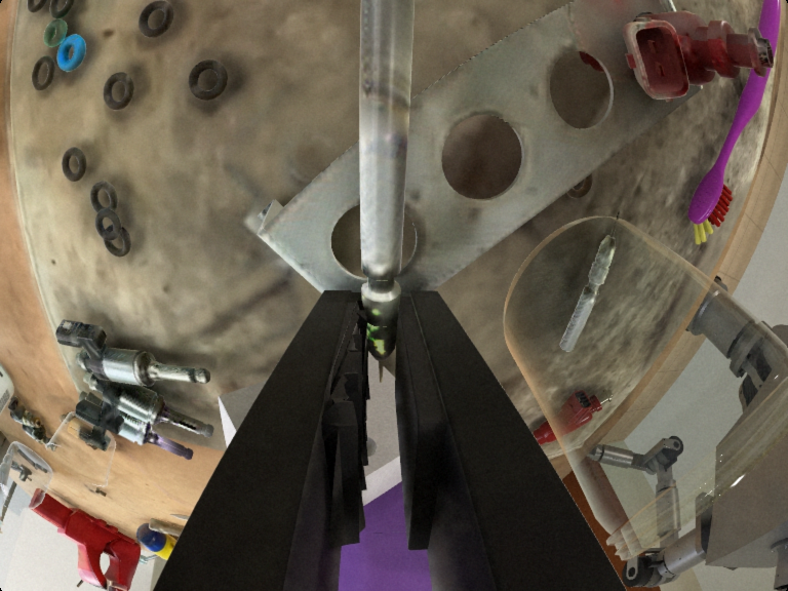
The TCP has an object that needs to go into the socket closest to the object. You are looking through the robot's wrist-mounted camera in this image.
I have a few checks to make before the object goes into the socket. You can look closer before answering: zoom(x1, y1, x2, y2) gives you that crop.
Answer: zoom(270, 220, 520, 470)
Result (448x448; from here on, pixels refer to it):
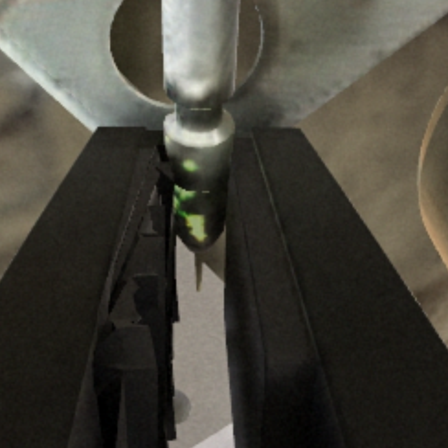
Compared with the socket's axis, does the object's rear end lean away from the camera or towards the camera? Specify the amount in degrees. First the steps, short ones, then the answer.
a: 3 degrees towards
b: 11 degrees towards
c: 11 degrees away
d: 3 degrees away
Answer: If it were straight, the object would be seen about 46° from end-on
It's seen about 35° from end-on
Its rear end leans 46 - 35 = 11° towards the camera, so its leading end points away from the camera
Final answer: b
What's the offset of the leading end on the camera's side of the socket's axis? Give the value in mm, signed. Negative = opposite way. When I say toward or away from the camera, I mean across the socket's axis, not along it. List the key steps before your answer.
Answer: Leading end at (198,292), socket at (170,405)
Gap along the axis ≈ 31.6 mm
Pushed straight in, it lands at (159,403)
Its miss has a component of 2.2 px towards the camera
Scale that way ≈ 4.28 px/mm
Offset = 2.2 / 4.28 = 0.5 mm
Final answer: 0.5
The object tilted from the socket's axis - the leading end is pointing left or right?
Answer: right
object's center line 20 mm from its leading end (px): (199,201)
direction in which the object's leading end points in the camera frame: [-0.03, 0.76, 0.64]
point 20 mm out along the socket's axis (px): (195,341)
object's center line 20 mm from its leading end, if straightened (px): (234,189)
